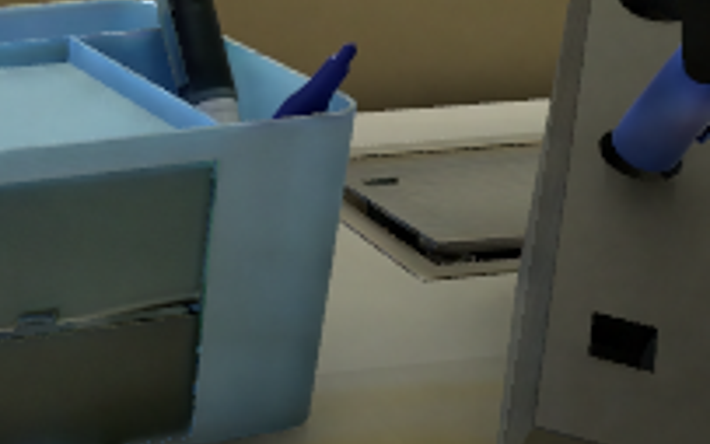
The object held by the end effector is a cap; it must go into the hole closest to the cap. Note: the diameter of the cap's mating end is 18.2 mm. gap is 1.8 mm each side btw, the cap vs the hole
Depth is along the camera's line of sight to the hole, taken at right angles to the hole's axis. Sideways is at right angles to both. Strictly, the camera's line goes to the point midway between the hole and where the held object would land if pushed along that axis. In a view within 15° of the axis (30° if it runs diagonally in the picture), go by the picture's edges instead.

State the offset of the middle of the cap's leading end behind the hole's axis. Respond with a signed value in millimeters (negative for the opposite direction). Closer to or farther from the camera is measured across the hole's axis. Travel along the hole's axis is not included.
-5

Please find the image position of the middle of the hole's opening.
[640, 153]

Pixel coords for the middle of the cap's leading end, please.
[644, 146]

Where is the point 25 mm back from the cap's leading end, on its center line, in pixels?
[692, 88]

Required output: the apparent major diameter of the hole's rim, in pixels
87 px

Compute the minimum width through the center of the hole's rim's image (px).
51 px

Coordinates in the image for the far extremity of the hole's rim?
[652, 130]

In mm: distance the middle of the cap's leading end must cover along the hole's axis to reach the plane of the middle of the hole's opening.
6 mm

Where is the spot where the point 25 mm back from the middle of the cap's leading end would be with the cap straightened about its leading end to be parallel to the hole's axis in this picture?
[680, 77]

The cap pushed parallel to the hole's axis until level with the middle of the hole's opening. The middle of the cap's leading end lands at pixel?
[636, 163]
